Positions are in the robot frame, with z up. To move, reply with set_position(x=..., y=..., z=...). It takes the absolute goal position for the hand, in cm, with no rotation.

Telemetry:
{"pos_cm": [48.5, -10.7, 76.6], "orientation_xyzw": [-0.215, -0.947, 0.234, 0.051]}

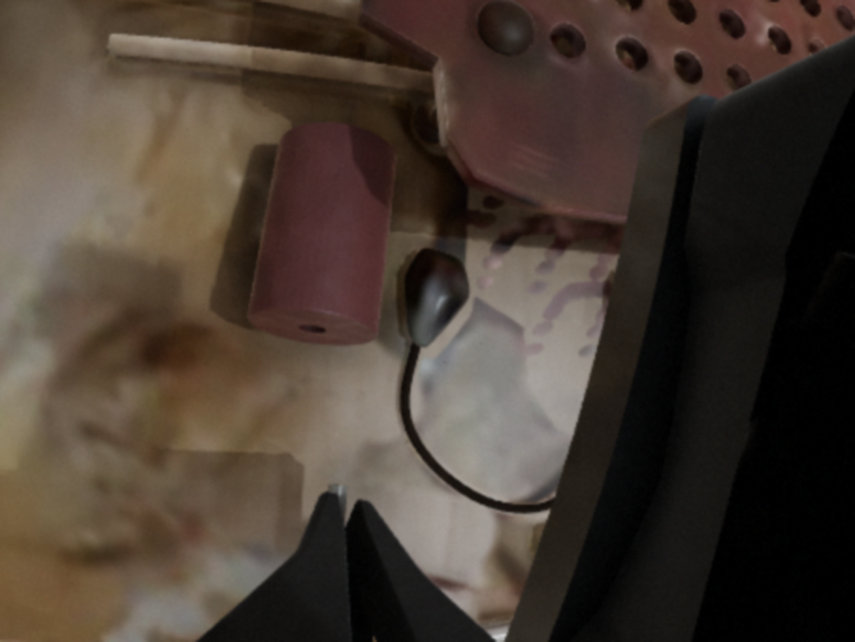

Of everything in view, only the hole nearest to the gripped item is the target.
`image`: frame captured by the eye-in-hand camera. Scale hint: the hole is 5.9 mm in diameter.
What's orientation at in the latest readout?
[-0.215, -0.947, 0.234, 0.051]
